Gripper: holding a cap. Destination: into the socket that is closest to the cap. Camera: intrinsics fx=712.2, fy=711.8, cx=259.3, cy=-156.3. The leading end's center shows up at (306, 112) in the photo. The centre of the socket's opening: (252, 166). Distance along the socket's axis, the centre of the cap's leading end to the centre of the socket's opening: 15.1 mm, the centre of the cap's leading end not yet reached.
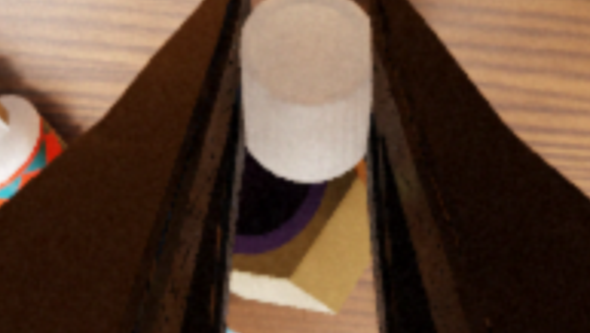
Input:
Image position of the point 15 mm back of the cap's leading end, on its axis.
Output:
(308, 52)

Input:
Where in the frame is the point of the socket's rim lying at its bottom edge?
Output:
(252, 236)

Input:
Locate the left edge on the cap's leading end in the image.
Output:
(237, 111)

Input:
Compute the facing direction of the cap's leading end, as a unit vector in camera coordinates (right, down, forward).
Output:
[0.03, 0.72, 0.69]

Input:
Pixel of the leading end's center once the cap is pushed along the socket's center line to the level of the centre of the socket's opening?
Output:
(333, 149)

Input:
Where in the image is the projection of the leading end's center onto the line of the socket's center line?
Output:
(217, 132)

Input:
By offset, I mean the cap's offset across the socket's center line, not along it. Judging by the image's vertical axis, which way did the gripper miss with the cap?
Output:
Up

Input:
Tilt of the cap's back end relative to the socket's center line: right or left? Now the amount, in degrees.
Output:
right, 15.7°

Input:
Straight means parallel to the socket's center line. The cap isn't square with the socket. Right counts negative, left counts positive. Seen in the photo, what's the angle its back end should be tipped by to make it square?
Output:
15.7°

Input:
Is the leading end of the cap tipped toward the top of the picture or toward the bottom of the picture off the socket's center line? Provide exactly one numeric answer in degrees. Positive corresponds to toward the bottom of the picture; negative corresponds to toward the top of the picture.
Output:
5.4

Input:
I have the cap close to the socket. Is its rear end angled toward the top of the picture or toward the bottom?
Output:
Top

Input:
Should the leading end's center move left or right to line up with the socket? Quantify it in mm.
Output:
left, 12 mm

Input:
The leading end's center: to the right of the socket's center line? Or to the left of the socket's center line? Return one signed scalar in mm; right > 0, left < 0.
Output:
12
